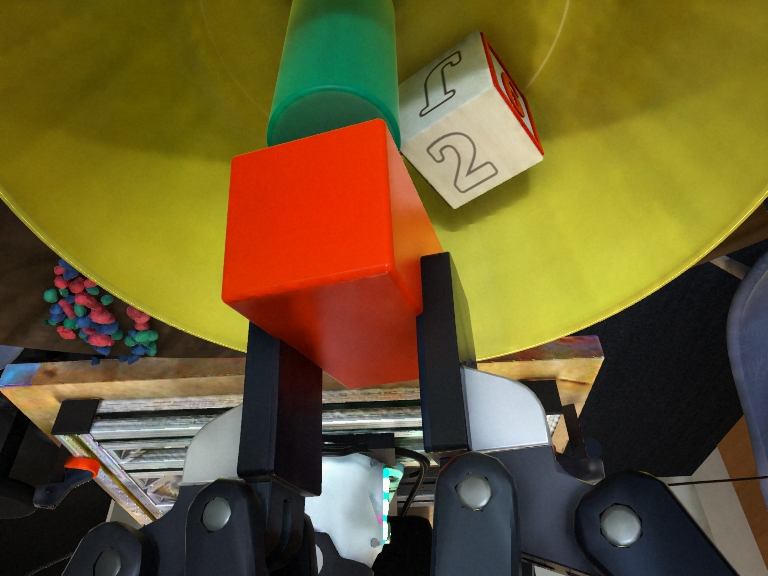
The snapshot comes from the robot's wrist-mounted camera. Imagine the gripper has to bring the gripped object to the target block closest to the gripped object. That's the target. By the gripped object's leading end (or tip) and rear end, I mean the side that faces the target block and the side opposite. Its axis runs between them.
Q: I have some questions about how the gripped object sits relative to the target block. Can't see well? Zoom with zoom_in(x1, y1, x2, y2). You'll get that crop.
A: zoom_in(90, 60, 470, 440)
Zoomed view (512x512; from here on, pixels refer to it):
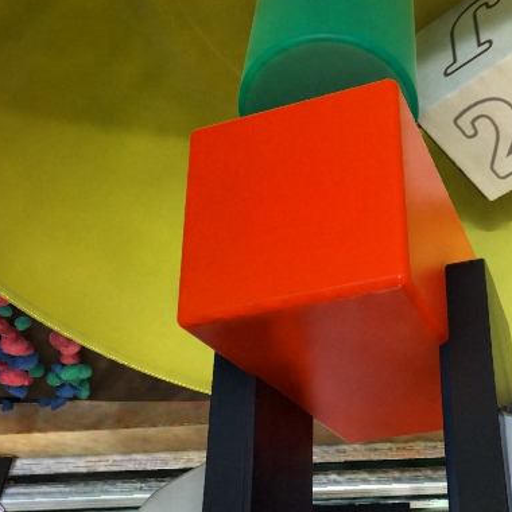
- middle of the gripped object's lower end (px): [363, 211]
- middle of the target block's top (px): [328, 118]
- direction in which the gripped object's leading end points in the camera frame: [-0.06, -0.91, 0.42]
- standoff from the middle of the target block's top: 8.5 mm
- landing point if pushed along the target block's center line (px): [363, 176]
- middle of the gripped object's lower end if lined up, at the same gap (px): [326, 153]
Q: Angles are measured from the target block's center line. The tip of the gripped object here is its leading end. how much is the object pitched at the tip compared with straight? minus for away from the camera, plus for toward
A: +14.7°
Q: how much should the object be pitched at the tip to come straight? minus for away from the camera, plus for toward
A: -14.7°
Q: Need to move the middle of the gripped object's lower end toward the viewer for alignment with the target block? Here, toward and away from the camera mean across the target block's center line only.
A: yes
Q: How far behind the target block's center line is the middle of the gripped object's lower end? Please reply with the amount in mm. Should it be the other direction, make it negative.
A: 11.6
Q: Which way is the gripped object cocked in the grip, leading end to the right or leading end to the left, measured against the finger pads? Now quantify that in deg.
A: left, 0.2°
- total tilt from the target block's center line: 15.0°
